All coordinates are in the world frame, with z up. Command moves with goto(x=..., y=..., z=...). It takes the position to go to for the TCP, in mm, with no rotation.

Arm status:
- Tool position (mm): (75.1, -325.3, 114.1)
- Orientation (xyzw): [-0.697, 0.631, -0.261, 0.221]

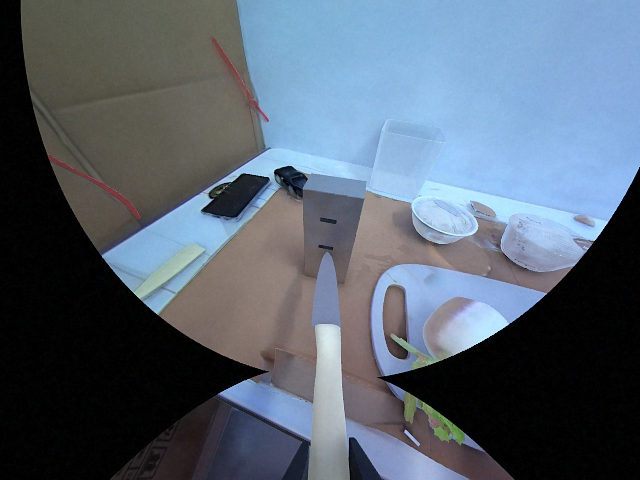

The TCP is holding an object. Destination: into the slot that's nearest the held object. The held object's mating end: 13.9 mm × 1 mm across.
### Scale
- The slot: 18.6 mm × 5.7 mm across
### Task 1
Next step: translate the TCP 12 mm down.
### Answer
goto(x=75.1, y=-325.3, z=102.1)
